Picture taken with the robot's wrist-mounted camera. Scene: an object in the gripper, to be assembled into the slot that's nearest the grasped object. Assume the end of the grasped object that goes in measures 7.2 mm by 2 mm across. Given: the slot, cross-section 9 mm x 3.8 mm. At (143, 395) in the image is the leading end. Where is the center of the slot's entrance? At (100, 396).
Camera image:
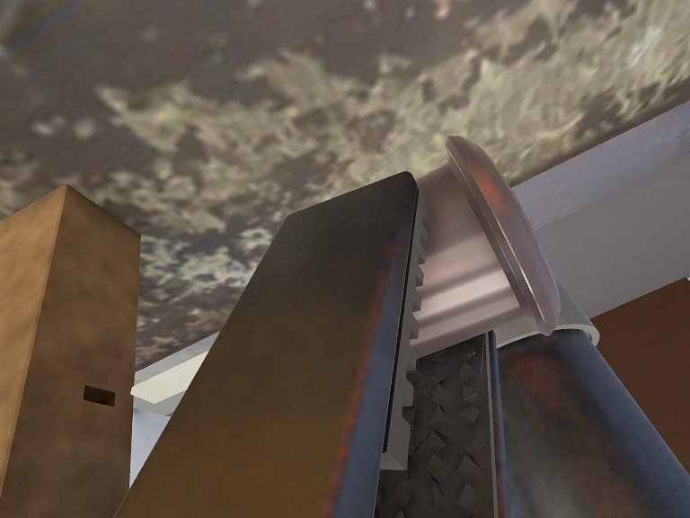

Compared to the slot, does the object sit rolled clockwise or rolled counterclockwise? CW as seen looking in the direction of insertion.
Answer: clockwise
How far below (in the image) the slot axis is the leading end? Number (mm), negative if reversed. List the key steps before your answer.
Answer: Leading end at (143, 395), slot at (100, 396)
Gap along the axis ≈ 11.3 mm
Pushed straight in, it lands at (105, 412)
Its miss has a component of 17.5 px toward the bottom of the picture
Scale that way ≈ 4.07 px/mm
Offset = 17.5 / 4.07 = 4.3 mm
Answer: 4.3
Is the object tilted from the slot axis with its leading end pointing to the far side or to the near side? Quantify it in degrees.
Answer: 9° to the far side
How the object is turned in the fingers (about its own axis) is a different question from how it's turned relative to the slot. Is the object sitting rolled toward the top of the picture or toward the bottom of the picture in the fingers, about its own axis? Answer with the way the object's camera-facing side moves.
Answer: down
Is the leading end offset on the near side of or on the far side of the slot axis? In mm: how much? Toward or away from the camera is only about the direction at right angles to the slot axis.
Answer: 0.3 mm to the near side
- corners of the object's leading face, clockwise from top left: (131, 386), (156, 396), (154, 404), (129, 394)
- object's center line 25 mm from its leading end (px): (222, 359)
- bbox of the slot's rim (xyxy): [83, 384, 115, 407]
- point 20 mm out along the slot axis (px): (166, 365)
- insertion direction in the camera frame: [-0.89, 0.42, 0.15]
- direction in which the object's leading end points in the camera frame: [-0.86, 0.43, 0.29]
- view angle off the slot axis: 46°
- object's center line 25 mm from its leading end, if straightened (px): (231, 355)
